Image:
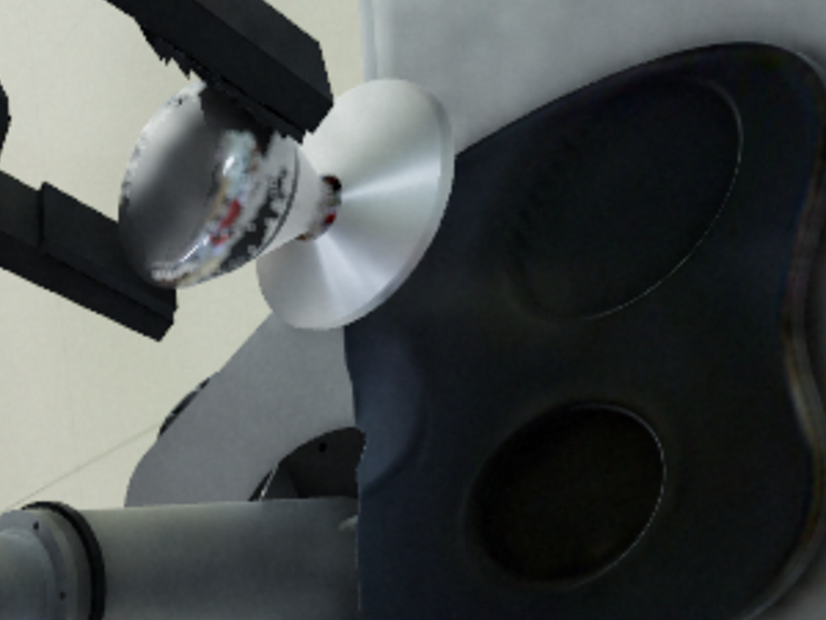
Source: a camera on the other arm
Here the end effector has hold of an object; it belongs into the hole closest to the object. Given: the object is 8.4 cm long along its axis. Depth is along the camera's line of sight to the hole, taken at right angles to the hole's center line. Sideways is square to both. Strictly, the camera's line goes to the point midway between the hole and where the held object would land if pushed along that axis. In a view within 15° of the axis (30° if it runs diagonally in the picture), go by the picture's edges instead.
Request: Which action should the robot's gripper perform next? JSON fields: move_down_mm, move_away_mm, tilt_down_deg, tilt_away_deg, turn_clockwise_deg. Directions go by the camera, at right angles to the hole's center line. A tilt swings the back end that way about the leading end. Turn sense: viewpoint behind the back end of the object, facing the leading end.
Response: {"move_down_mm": -12.0, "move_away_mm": -8.9, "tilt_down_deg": 0, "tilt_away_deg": 4, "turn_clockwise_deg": 0}
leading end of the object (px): [351, 213]
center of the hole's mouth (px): [610, 206]
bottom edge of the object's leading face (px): [305, 327]
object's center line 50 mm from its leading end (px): [248, 197]
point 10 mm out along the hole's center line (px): [594, 203]
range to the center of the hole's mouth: 48.3 cm
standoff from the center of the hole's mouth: 118.0 mm
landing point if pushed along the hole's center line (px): [561, 245]
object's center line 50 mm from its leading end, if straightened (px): [238, 196]
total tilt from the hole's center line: 4°
